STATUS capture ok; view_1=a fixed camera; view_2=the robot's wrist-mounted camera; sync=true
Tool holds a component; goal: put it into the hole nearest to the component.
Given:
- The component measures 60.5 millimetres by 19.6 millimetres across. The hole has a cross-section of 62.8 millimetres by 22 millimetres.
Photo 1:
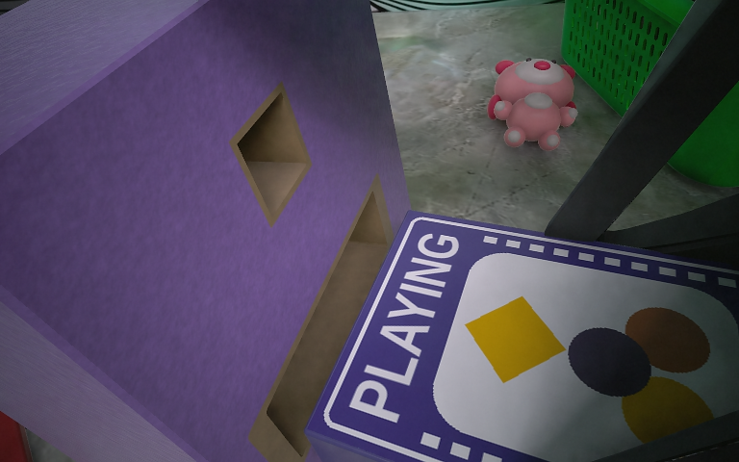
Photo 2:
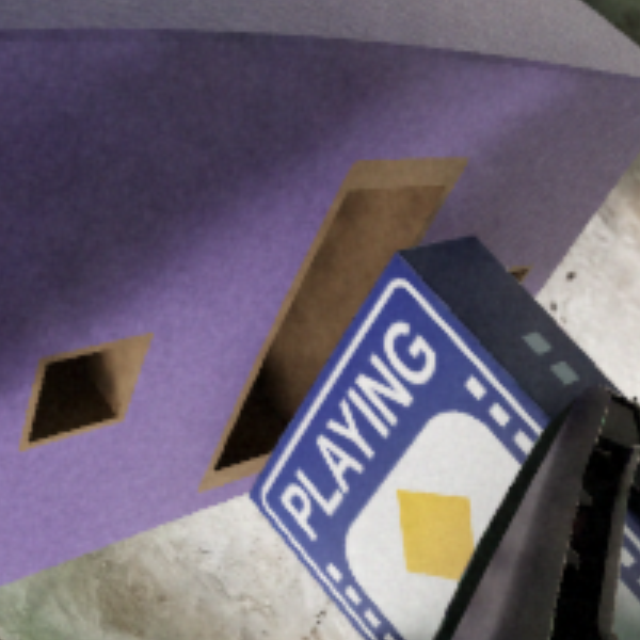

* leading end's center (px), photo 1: (369, 324)
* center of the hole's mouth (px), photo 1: (341, 309)
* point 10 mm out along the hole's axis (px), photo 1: (380, 315)
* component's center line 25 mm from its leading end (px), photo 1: (476, 352)
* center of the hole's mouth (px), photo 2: (319, 335)
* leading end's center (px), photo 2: (349, 371)
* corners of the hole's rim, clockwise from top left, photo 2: (348, 190), (447, 184), (301, 443), (212, 472)
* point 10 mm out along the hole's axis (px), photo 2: (354, 376)
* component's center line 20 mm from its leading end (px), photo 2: (425, 458)
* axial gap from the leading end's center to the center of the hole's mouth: 7.6 mm
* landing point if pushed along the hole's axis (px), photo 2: (324, 340)
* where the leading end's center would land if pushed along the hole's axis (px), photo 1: (340, 319)
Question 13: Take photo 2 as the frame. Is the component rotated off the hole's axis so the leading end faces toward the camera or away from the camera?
toward
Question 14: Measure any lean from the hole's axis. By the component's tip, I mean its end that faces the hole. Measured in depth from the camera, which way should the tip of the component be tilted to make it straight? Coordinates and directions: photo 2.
Away from the camera
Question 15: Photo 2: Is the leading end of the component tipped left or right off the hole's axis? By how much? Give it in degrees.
0.3° left
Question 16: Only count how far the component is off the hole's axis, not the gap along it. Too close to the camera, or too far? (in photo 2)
Too far.
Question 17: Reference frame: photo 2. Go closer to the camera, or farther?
Closer.
